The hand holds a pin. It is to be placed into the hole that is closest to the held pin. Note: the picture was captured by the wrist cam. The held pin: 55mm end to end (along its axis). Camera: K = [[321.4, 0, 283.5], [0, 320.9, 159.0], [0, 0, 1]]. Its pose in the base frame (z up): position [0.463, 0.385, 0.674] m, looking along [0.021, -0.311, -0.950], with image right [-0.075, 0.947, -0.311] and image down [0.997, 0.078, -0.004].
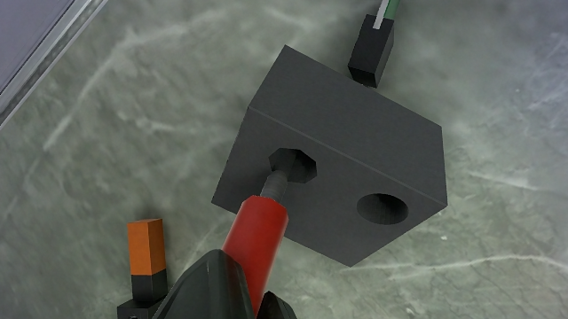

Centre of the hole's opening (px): (292, 166)
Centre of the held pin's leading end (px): (280, 173)
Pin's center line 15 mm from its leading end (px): (263, 216)
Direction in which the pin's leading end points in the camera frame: [0.28, -0.71, 0.65]
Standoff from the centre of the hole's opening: 2 mm
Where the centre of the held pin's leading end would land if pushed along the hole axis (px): (282, 168)
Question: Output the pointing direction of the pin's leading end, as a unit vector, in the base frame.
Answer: [-0.72, 0.01, -0.70]
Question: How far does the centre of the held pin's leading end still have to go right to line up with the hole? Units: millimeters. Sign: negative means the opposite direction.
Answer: 3
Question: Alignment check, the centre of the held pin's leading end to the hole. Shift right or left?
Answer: Right
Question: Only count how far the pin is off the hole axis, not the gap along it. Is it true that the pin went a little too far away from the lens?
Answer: Yes
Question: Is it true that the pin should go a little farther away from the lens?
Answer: No
